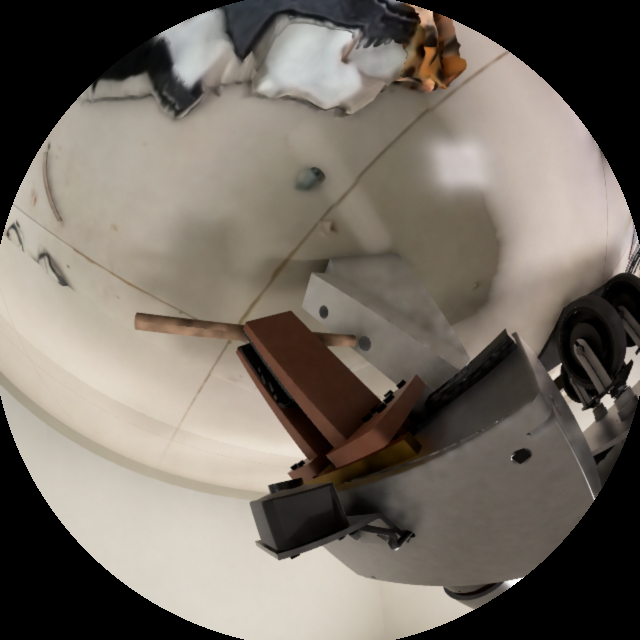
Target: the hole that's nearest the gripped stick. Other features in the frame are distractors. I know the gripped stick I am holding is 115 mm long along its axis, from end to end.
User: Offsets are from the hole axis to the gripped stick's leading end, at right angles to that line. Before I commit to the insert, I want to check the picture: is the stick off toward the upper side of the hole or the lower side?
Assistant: It's off toward the upper side in the picture.
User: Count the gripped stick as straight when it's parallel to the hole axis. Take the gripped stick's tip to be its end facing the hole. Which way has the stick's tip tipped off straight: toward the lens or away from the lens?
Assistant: Toward the lens, by 8°.
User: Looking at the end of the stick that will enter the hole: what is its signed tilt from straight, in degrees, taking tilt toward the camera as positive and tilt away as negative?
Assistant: 8°
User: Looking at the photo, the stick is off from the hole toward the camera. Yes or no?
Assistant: No
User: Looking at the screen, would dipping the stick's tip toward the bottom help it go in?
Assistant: No
